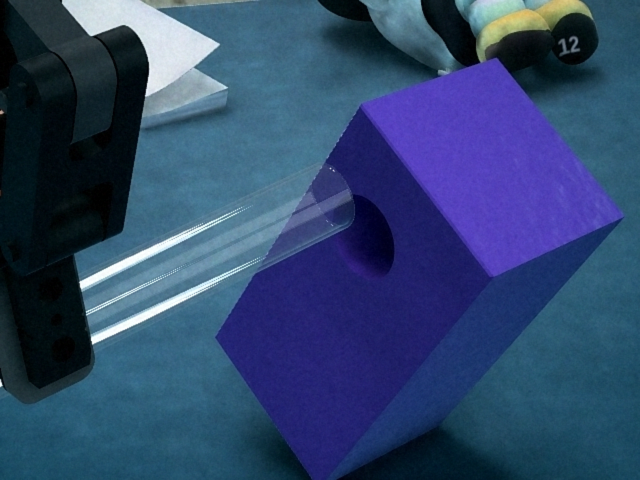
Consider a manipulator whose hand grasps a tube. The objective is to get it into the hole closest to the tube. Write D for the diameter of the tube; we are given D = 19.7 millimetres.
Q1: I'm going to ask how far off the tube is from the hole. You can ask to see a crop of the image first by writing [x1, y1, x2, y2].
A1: [80, 0, 420, 340]
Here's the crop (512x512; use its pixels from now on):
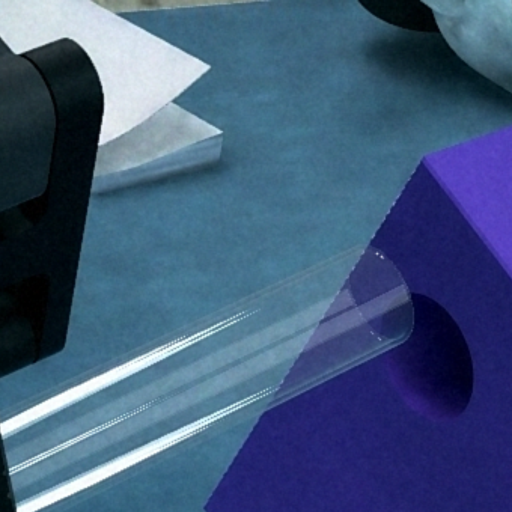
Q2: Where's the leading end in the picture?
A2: (380, 293)
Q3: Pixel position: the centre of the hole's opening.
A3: (425, 357)
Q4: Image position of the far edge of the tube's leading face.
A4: (354, 304)
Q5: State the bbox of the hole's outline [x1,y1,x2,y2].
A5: [380, 293, 473, 421]
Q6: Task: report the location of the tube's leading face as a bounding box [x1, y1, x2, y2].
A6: [346, 243, 414, 343]
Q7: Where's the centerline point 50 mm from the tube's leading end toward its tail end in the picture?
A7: (156, 401)
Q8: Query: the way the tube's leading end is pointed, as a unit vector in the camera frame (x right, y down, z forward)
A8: [0.77, -0.38, 0.51]
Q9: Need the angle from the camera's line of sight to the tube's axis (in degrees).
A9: 59°
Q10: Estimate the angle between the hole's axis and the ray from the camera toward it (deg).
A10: 51°
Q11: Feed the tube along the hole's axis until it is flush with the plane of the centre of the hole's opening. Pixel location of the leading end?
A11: (408, 283)
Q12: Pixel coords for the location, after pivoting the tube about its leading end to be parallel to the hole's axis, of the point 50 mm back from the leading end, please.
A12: (164, 375)
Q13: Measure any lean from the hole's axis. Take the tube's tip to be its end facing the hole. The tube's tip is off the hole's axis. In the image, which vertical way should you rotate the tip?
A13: Down
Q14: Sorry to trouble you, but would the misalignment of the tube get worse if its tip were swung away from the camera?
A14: No
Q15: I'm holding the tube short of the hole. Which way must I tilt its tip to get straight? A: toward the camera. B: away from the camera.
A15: B
